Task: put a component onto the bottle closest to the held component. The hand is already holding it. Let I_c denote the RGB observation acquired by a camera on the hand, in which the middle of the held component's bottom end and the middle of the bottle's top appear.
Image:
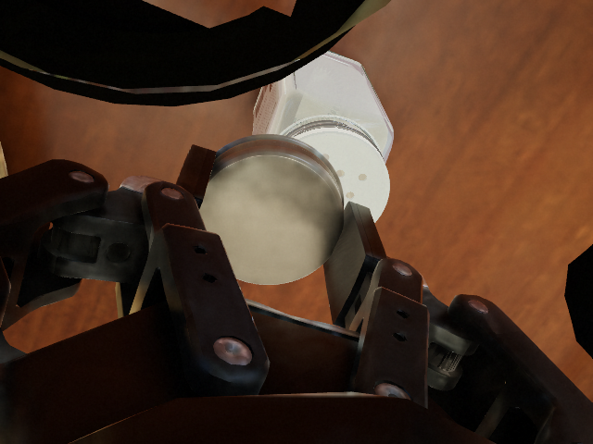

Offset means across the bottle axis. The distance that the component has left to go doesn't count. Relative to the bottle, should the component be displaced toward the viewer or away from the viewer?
Away from the viewer
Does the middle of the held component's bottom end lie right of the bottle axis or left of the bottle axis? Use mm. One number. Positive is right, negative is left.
-18.6
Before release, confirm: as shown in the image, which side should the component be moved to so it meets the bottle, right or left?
Right
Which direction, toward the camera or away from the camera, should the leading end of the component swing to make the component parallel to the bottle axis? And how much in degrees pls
Toward, 1°
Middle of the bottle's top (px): (328, 191)
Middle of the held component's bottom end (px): (268, 204)
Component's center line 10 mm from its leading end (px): (268, 219)
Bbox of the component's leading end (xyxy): [192, 132, 343, 267]
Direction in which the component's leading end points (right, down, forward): [-0.02, -0.47, 0.88]
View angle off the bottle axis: 27°
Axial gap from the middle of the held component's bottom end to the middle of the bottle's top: 12.7 mm
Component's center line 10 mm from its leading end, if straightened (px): (268, 220)
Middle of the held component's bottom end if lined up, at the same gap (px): (331, 210)
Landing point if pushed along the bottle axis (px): (268, 185)
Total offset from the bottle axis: 19.1 mm
